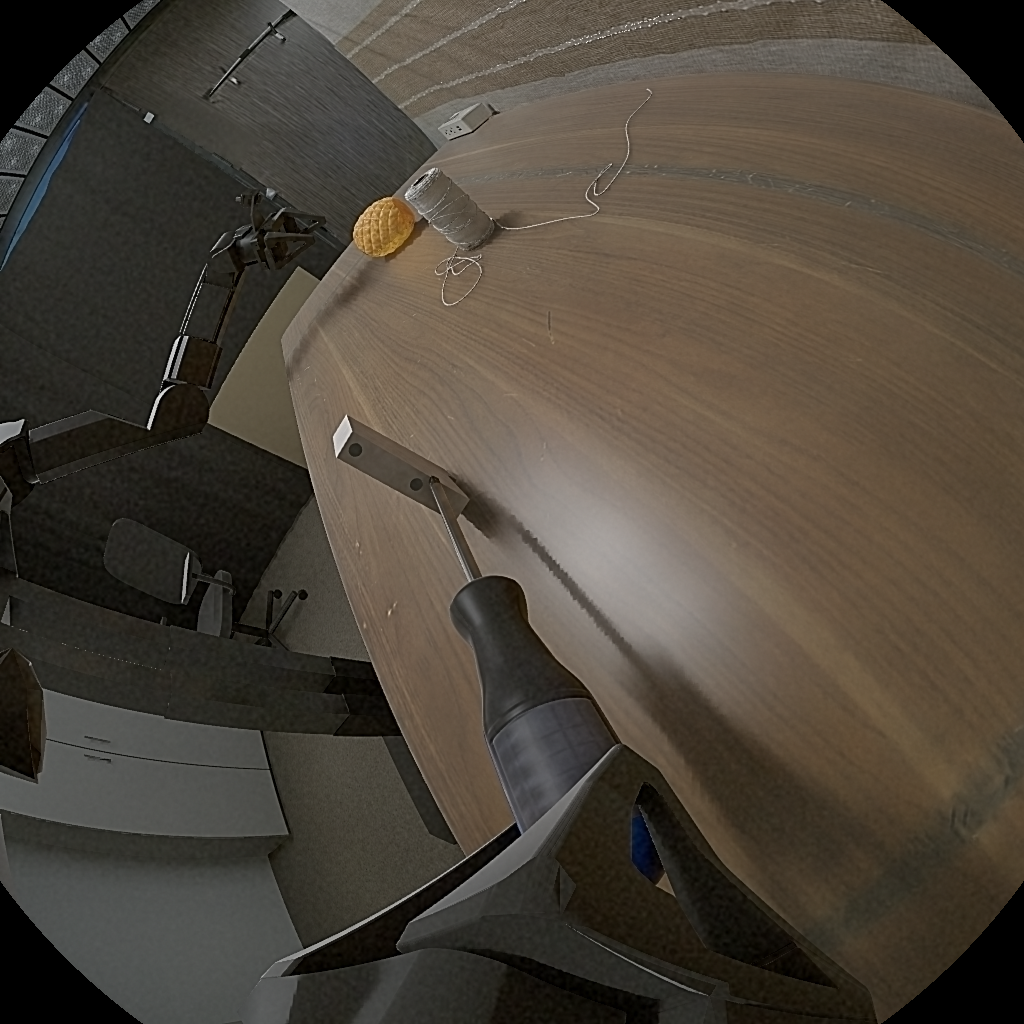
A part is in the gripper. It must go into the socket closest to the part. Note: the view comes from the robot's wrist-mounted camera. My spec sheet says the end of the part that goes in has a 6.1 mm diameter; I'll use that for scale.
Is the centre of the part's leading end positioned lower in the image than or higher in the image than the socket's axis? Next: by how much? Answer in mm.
Higher, 3.4 mm
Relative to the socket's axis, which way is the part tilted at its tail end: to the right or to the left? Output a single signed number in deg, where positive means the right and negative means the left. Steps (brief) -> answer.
Leading end at [431, 476]
50 mm back along its center line: [450, 522]
If it were straight, that would be at [459, 509]
The difference has a component of 8.9 px to the left
At about 2.08 px/mm, that's 8.9 / 2.08 = 4.3 mm
Its tail end leans asin(4.3 / 50) = 5° that way, so its leading end points to the right
Answer: -5
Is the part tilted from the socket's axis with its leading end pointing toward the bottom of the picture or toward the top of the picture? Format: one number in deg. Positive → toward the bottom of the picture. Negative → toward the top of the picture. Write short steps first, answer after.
Leading end at [431, 476]
50 mm back along its center line: [450, 522]
If it were straight, that would be at [459, 509]
The difference has a component of 11.8 px toward the bottom of the picture
At about 1.95 px/mm, that's 11.8 / 1.95 = 6.1 mm
Its tail end leans asin(6.1 / 50) = 7° that way, so its leading end points toward the top of the picture
Answer: -7
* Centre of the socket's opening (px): [416, 484]
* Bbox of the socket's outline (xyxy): [409, 478, 422, 490]
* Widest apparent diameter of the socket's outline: 13 px
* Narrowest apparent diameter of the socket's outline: 12 px
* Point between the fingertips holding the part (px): [587, 797]
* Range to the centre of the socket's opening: 24.7 cm
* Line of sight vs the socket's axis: 23°
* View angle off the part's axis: 27°
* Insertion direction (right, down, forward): [-0.41, -0.38, 0.83]
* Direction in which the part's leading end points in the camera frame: [-0.33, -0.50, 0.80]
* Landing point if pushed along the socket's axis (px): [431, 476]
